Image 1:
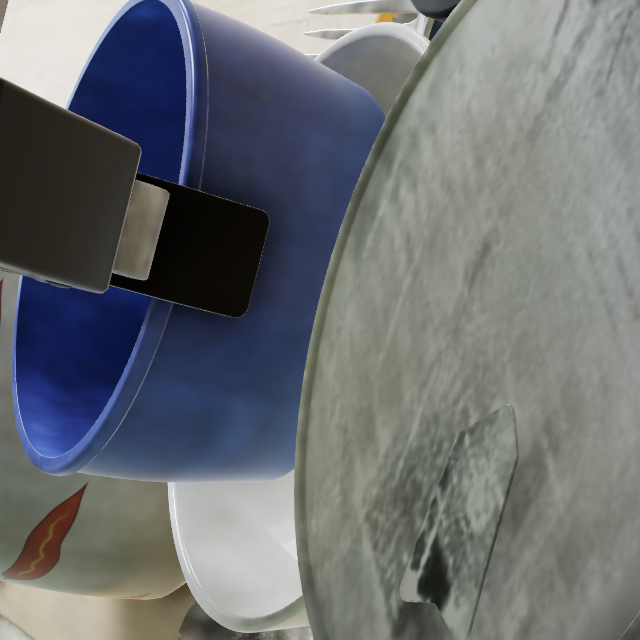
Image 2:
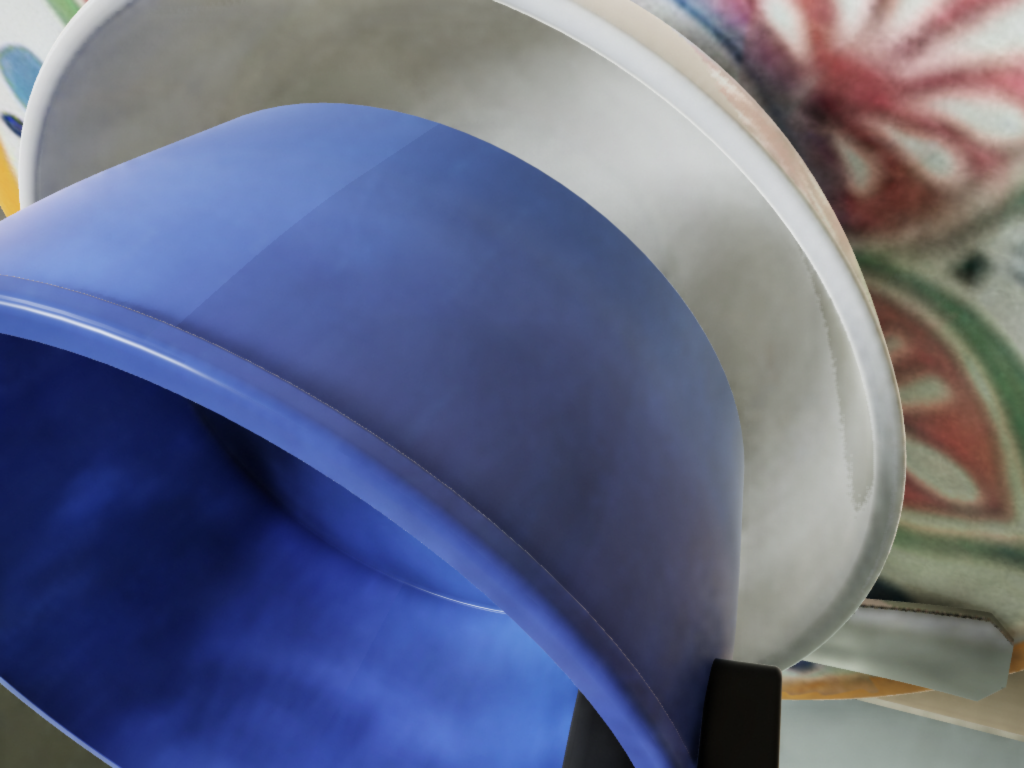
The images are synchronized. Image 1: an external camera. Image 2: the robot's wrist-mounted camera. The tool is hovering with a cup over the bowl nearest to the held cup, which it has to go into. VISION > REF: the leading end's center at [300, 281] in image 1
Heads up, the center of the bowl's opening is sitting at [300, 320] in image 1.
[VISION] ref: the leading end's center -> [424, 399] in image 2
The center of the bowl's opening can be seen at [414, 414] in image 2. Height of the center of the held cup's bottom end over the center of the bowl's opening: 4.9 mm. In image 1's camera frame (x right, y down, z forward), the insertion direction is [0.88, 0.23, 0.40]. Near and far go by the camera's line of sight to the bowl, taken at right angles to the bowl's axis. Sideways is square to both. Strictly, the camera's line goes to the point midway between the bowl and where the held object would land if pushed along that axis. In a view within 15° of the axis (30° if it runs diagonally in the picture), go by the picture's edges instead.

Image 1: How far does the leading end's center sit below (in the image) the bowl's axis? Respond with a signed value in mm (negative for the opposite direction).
-8.7

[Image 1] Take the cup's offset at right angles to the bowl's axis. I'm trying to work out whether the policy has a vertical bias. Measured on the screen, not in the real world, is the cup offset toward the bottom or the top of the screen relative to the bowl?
Top

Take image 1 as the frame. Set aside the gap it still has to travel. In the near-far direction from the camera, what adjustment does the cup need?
Move it farther from the camera.

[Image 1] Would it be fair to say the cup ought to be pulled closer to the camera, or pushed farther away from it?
pushed

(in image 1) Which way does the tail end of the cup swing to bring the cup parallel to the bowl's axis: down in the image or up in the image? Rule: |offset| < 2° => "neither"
neither

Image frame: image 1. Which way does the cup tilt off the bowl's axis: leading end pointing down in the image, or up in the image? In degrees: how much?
Up, 1.0°
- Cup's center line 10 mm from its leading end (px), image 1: [261, 271]
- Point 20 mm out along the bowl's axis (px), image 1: [222, 300]
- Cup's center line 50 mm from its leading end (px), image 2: [226, 692]
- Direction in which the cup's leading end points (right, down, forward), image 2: [0.38, -0.64, 0.66]
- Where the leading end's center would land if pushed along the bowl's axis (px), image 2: [439, 378]
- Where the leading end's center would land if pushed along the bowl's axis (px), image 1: [319, 286]
